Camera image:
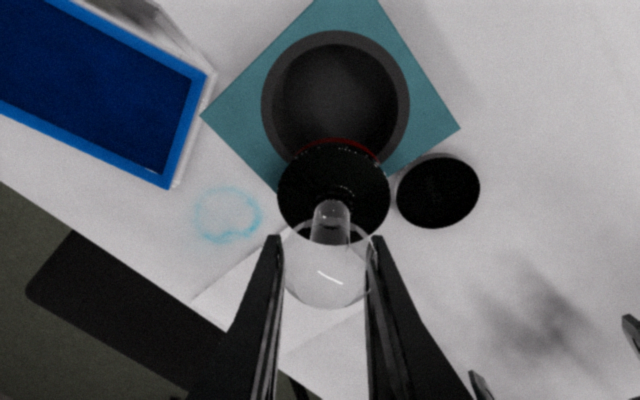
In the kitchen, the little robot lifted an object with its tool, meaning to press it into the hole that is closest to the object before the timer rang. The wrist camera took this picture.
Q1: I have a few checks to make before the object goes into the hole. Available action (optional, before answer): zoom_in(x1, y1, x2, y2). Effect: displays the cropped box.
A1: zoom_in(190, 0, 540, 350)
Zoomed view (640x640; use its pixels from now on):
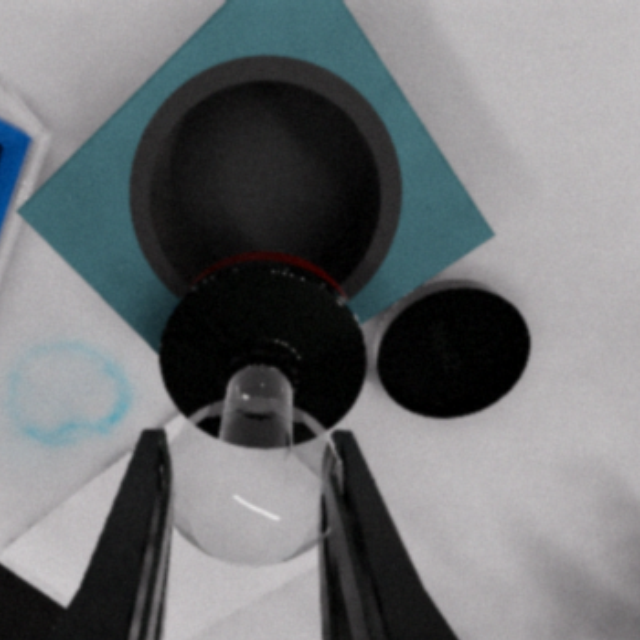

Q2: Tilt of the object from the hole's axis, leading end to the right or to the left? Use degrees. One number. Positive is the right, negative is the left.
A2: +1

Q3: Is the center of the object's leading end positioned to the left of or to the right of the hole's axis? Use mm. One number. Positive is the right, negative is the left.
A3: +2.7

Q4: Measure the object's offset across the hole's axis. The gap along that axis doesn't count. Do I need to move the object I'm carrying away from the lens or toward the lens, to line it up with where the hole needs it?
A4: I need to move it toward the lens.
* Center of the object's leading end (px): (264, 337)
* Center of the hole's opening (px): (263, 208)
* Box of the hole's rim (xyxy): [149, 80, 380, 313]
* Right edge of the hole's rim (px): (379, 215)
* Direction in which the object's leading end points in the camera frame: [0.08, -0.50, 0.86]
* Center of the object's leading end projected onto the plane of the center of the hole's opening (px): (264, 331)
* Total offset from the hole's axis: 34.4 mm
